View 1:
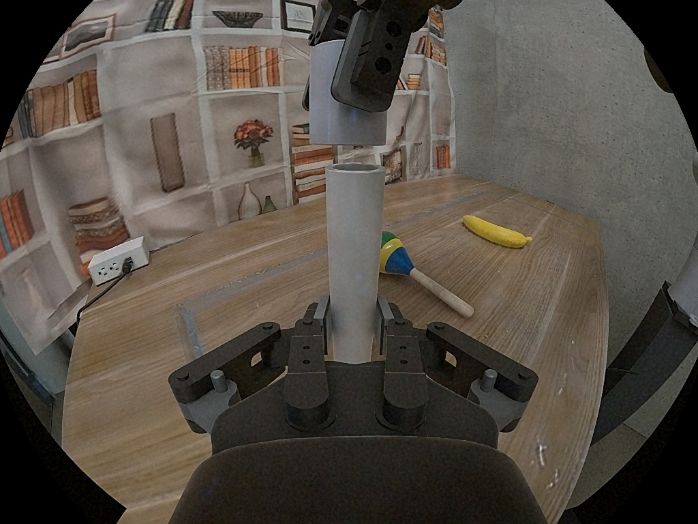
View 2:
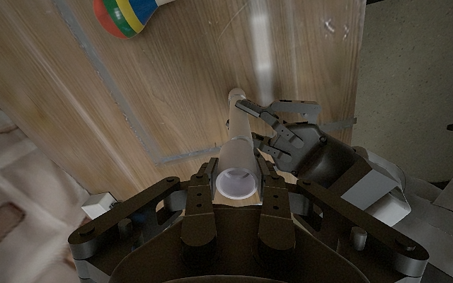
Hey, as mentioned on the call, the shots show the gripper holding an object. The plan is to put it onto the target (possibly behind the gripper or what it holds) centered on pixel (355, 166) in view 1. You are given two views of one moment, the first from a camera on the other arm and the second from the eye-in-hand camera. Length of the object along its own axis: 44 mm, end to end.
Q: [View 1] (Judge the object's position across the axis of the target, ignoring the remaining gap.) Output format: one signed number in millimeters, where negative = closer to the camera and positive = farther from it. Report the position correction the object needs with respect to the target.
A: -3
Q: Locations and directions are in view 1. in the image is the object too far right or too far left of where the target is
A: too far left
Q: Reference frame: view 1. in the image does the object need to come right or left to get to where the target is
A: right
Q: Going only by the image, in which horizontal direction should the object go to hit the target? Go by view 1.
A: Rightward
